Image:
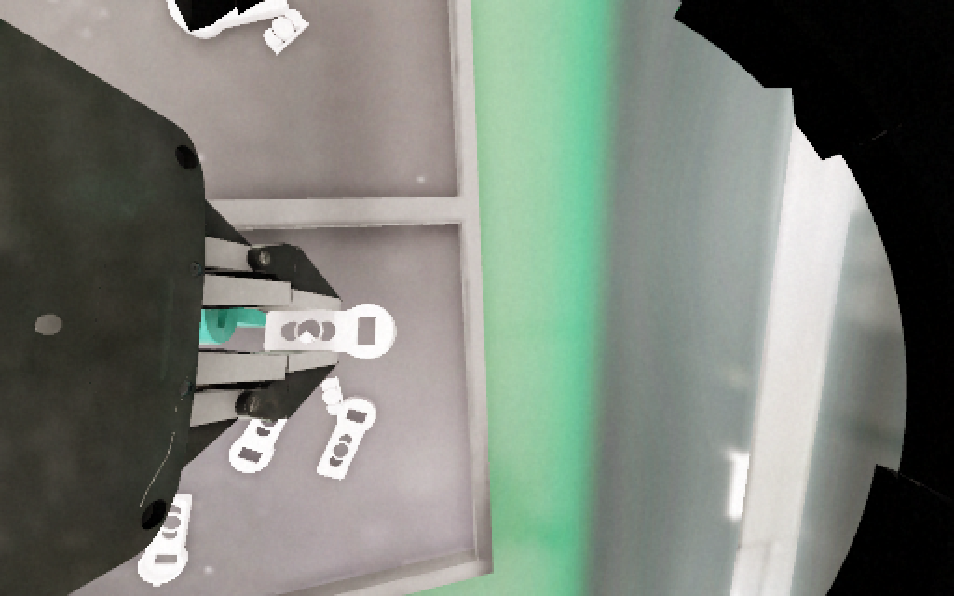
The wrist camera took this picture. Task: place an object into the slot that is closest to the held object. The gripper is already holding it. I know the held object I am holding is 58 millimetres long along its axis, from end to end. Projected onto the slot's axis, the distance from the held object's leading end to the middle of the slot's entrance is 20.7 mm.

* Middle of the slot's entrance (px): [223, 307]
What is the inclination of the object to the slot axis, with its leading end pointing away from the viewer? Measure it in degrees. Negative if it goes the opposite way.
13
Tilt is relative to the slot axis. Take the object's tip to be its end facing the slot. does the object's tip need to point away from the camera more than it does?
no
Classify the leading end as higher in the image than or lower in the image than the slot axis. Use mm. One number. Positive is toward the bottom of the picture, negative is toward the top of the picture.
11.1
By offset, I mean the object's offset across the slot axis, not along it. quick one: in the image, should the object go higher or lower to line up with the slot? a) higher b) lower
a
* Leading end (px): [270, 331]
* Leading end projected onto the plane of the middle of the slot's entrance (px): [219, 331]
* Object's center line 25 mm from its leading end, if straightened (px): [327, 331]
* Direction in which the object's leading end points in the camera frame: [-1.00, 0.00, 0.02]
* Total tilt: 13 degrees
